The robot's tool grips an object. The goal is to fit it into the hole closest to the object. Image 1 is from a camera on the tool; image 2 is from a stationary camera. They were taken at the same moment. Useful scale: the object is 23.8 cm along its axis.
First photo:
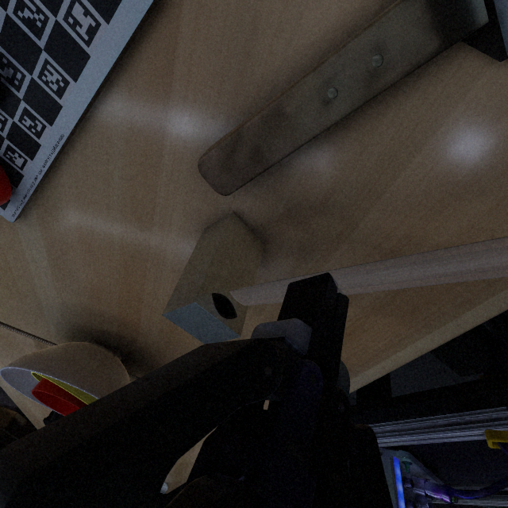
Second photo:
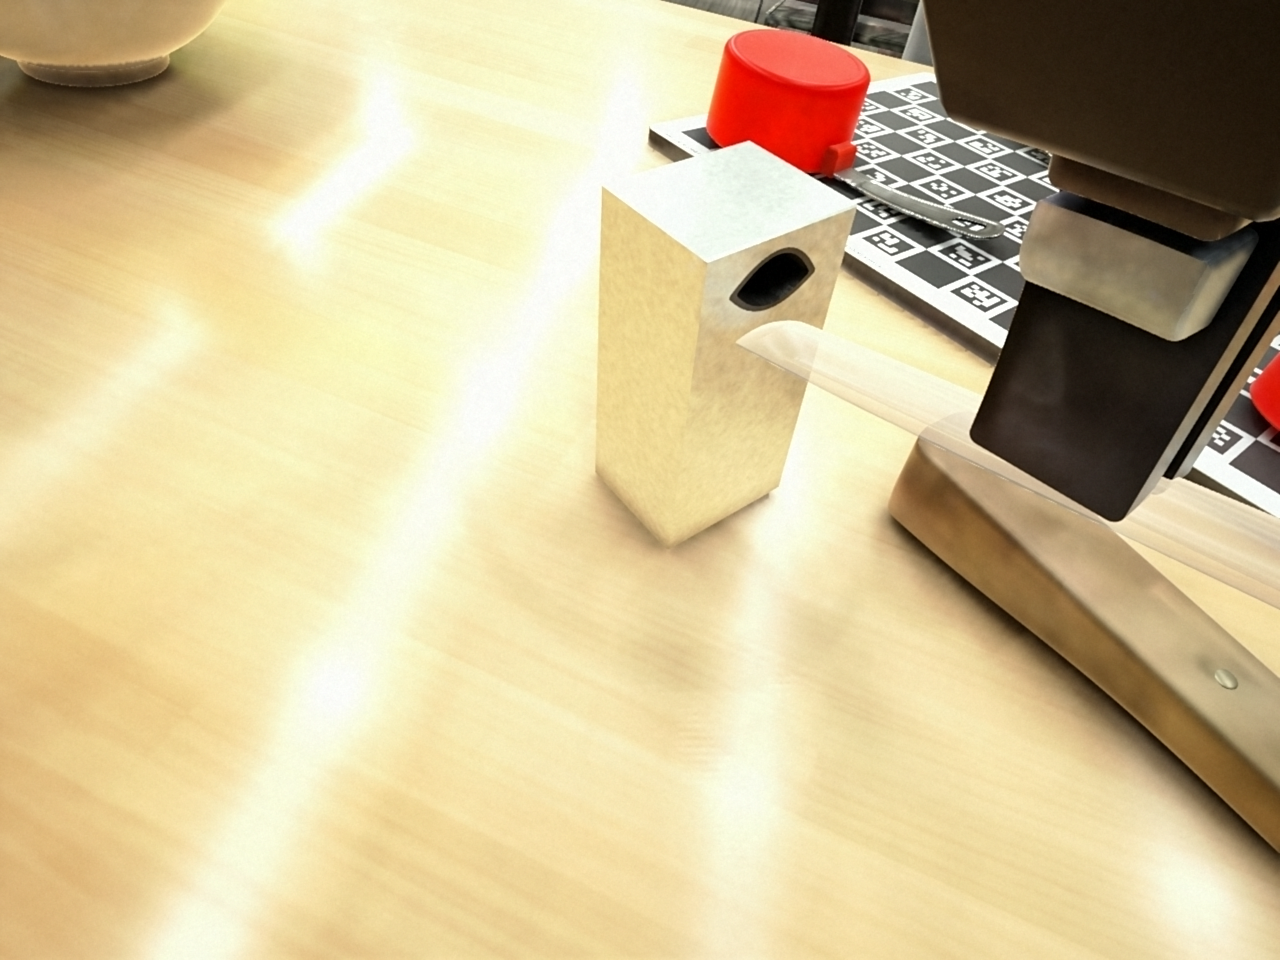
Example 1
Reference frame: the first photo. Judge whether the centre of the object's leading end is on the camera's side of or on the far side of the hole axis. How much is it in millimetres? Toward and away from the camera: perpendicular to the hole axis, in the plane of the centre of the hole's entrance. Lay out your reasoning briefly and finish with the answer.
The first photo: leading end at [236, 298], hole at [224, 306]
The second photo: leading end at [761, 331], hole at [774, 279]
Let g be the gap along the axis, d the offset away from the first photo's camera, and s the offset downward in the first photo
s ≈ -2.0 mm
In the first photo it looks 8.2 mm out along the axis: 0.72 g + 0.69 d + 0.01 s = 8.2
In the second photo it looks 8.6 mm across the axis (down is positive): 1.0 d - 0.06 s = 8.6
Solving: g = 3.3 mm, d = 8.5 mm
Final answer: 8.5 mm to the far side

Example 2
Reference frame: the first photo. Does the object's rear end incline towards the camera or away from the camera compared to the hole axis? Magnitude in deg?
10° towards

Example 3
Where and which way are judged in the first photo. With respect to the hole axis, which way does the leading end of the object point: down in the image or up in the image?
up
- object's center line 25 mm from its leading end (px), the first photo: [267, 294]
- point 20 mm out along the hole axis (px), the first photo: [250, 297]
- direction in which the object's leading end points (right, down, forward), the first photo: [-0.67, 0.20, 0.72]
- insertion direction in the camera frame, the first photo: [-0.75, 0.34, 0.57]
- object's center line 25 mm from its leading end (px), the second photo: [873, 381]
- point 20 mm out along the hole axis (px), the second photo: [857, 337]
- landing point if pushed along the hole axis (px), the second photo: [750, 322]
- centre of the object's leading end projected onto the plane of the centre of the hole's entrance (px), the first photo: [232, 299]

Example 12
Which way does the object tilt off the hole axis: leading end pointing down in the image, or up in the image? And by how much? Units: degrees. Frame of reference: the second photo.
10° down

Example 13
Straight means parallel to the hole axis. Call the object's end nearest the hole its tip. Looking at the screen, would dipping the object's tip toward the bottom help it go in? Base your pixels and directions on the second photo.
No
